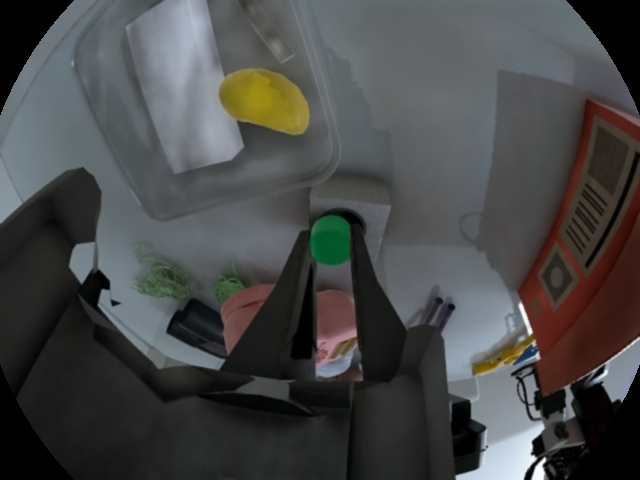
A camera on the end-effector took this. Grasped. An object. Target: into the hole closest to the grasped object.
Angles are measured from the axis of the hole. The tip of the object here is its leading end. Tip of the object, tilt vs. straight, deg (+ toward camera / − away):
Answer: -7.0°
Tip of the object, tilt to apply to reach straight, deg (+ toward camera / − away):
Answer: 7.0°
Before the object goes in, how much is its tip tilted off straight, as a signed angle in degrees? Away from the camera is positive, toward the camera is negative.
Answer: +7.0°
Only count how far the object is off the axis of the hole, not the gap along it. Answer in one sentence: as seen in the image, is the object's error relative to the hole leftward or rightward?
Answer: Its error is leftward.
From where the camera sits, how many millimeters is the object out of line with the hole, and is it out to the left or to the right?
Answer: 4.5 mm, to the left
